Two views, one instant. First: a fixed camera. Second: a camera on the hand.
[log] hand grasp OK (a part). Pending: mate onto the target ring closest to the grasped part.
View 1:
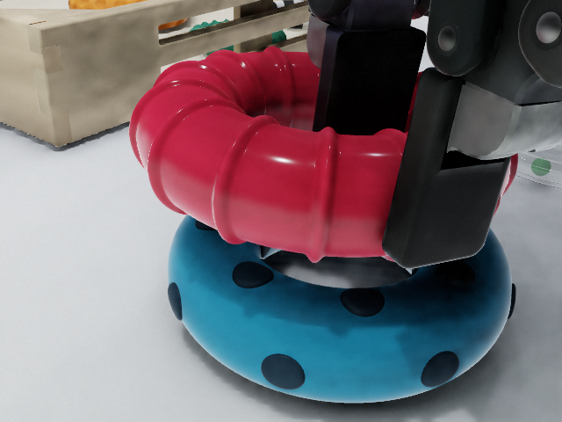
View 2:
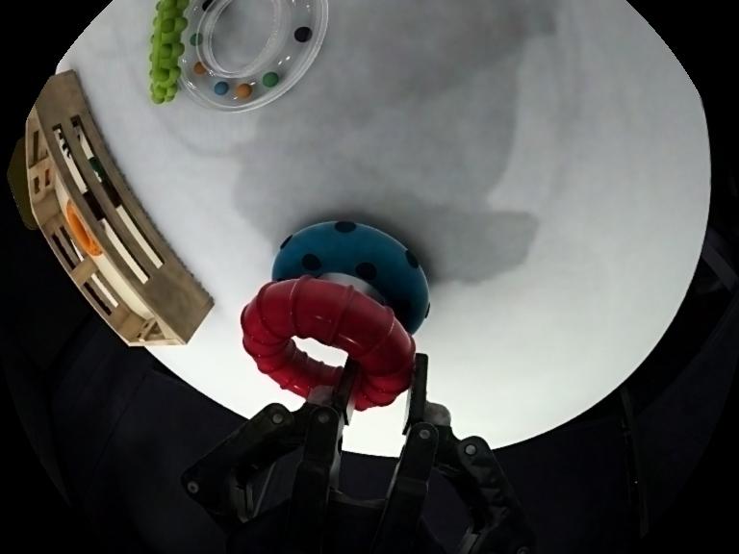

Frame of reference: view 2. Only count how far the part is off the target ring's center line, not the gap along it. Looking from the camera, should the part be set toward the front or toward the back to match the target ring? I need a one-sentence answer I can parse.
It should be set toward the front.

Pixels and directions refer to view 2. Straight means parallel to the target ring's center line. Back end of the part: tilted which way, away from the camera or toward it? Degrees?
Toward the camera, 3°

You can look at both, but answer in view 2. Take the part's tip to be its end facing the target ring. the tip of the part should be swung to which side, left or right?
left
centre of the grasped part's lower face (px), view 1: [315, 187]
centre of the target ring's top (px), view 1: [340, 217]
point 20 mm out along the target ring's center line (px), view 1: [346, 152]
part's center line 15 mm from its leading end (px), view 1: [322, 134]
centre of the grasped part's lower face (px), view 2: [332, 334]
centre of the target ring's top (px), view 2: [340, 314]
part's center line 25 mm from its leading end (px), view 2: [318, 371]
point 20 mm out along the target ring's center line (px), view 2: [330, 342]
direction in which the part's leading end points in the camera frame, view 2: [0.20, -0.59, 0.78]
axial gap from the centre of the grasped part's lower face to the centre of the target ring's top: 9.9 mm
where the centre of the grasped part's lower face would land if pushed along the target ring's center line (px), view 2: [337, 321]
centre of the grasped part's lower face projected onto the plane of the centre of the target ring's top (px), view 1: [313, 219]

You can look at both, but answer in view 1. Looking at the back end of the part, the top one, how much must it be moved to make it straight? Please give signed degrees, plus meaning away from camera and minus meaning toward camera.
-2°

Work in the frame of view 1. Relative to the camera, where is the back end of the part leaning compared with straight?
Away from the camera

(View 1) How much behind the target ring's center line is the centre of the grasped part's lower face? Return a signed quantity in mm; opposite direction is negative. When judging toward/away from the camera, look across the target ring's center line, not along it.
-1.9

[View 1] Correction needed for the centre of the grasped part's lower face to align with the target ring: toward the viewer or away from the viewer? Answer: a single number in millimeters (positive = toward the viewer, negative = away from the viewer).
-1.9
